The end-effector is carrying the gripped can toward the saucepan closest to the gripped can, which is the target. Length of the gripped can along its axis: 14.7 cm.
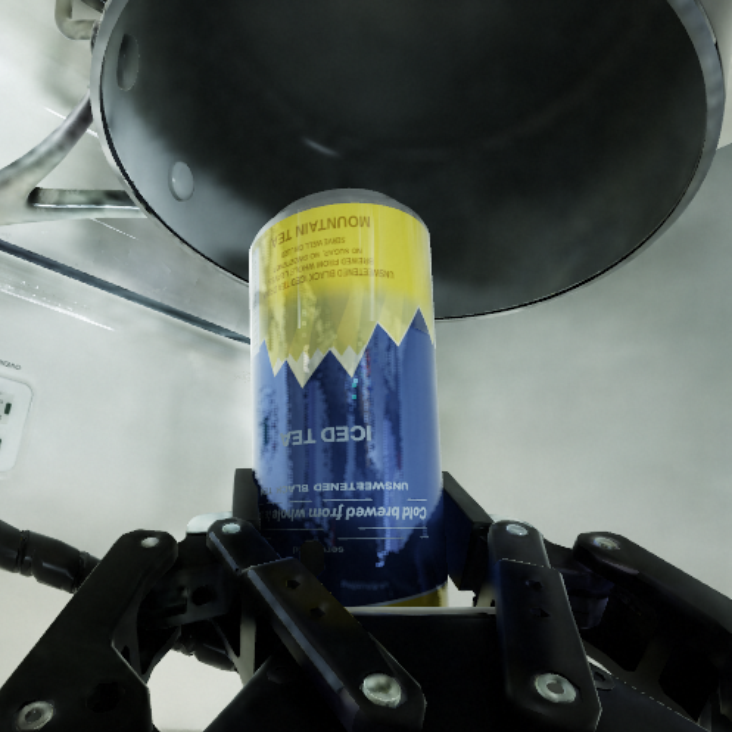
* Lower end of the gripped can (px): [336, 234]
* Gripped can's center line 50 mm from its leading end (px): [341, 383]
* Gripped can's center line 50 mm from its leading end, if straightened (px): [304, 380]
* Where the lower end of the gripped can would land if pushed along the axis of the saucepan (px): [339, 219]

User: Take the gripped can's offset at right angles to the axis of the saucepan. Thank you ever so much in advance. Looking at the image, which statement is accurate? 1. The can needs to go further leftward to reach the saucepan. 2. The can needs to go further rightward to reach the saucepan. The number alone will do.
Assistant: 2

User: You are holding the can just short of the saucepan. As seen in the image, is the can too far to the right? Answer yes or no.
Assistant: No

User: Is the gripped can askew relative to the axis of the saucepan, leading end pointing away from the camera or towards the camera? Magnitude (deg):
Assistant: Away, 1°

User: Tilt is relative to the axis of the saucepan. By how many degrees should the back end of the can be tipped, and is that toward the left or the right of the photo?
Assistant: 13°, toward the left.

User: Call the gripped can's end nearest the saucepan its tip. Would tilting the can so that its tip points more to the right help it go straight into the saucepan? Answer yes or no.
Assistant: yes

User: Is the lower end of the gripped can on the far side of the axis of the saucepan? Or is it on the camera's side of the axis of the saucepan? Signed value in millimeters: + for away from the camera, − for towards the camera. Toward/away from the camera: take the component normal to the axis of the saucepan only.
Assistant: 10
